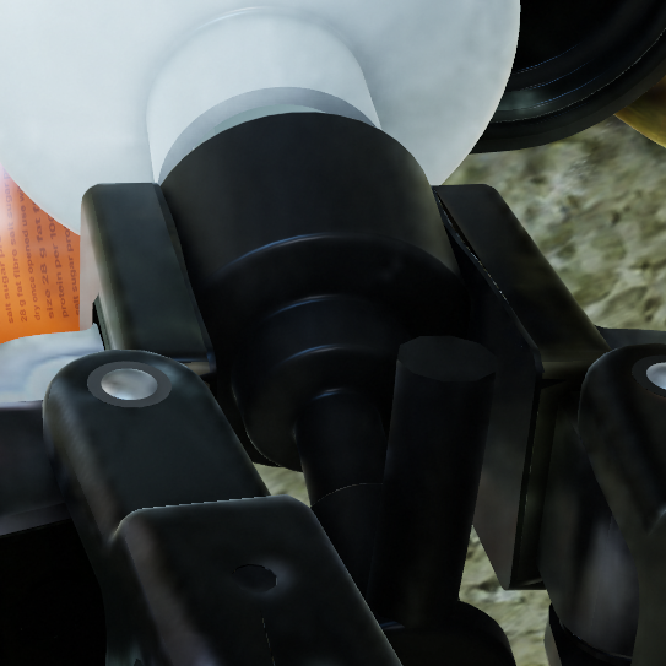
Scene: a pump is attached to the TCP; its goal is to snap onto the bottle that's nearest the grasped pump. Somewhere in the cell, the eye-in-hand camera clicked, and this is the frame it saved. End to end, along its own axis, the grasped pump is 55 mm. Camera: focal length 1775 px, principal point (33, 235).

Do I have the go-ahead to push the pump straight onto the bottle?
No. Swing the pump's back end 4 degrees closer to the camera, pivoting on its leading end. Shift the pump 2.7 mm farther from the camera. Then slide it straight on.
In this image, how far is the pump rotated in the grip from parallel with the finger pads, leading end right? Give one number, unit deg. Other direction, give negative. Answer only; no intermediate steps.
0
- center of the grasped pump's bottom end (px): (287, 228)
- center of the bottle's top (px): (275, 190)
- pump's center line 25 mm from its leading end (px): (333, 409)
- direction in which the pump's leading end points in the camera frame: [-0.04, -0.62, 0.79]
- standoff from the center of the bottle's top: 10.9 mm
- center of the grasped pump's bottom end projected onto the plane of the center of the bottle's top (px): (272, 168)
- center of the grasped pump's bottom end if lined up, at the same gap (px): (290, 250)
